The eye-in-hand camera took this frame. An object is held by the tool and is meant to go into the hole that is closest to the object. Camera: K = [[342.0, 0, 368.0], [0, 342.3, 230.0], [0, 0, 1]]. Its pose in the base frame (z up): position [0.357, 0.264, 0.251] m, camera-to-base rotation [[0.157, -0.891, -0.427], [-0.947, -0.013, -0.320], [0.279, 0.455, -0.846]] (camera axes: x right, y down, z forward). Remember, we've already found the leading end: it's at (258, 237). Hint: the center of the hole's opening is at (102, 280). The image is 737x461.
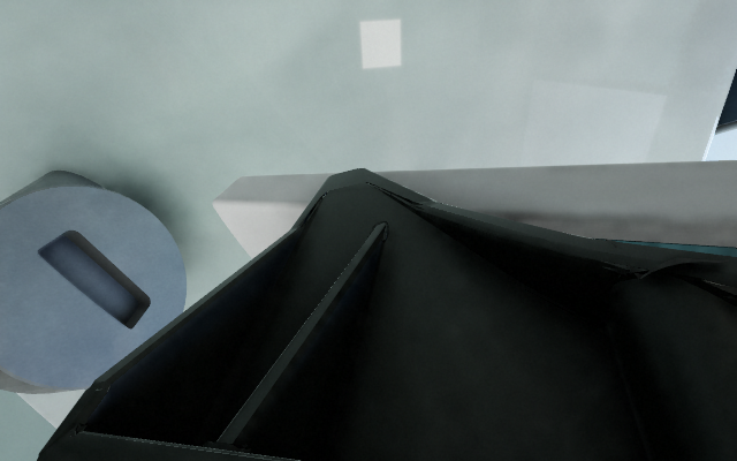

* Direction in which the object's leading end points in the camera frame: [-0.85, -0.06, 0.53]
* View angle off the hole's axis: 32 degrees
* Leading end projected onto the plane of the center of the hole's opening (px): (110, 279)
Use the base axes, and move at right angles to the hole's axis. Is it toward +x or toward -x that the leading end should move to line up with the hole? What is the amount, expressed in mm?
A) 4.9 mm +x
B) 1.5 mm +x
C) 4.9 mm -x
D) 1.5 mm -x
B
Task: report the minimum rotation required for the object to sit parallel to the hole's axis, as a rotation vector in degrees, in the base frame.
[15, 13, 5]
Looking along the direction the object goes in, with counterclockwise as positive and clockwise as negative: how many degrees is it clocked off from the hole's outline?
5°
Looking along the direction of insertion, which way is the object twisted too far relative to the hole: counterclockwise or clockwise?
counterclockwise
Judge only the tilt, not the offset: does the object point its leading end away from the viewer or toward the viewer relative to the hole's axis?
Away
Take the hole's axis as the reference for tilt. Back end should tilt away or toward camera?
away
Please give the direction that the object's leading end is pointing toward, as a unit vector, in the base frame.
[-0.30, 0.64, -0.71]
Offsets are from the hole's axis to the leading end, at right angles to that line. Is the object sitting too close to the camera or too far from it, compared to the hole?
Too far
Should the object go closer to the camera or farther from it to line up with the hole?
Closer
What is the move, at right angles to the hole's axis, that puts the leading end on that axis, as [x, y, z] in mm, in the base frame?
[1.5, 2.7, 2.9]
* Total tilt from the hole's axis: 21 degrees
